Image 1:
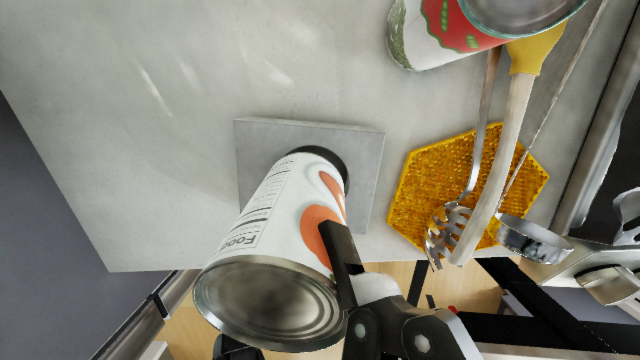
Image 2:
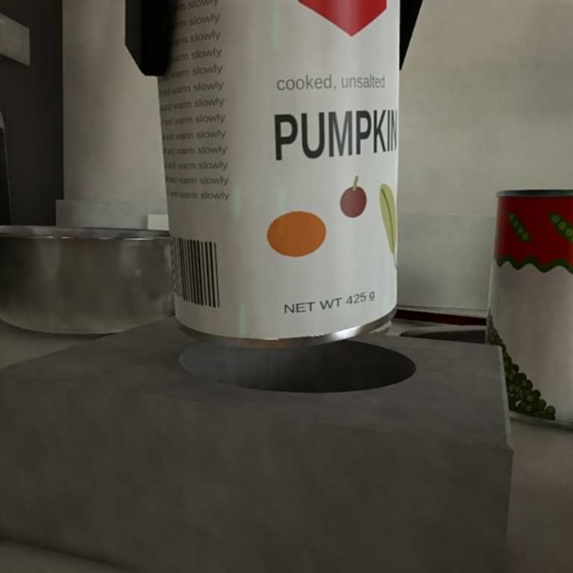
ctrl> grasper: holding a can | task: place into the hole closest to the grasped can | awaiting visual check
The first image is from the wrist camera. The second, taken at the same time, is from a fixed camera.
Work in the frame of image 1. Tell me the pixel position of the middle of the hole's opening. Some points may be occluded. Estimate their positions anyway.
(311, 183)
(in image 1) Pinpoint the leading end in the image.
(305, 188)
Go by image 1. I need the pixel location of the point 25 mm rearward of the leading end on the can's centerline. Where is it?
(301, 203)
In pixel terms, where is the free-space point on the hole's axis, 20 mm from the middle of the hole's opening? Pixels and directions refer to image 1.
(309, 191)
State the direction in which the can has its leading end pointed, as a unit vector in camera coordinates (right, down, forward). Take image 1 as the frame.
[0.08, -0.48, 0.87]
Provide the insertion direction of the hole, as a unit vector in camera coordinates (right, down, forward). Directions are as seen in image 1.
[0.03, -0.36, 0.93]
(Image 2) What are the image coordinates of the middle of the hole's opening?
(297, 358)
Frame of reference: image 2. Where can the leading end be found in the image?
(286, 312)
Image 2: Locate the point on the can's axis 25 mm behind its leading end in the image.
(283, 238)
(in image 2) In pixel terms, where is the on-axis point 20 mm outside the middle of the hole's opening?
(299, 299)
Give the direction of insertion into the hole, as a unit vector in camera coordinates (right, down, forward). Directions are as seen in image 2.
[-0.04, 0.99, 0.12]
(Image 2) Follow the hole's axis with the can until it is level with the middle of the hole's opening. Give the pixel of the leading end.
(284, 356)
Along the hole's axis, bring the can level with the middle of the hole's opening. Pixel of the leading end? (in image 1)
(306, 182)
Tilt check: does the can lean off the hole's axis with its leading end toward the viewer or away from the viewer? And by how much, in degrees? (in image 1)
8° toward
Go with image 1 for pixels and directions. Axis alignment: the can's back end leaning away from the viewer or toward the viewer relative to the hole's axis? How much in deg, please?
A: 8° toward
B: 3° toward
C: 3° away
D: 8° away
D
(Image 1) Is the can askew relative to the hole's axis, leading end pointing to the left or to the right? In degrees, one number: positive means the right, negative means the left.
1
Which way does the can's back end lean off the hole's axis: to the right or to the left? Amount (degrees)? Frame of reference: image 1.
1° left
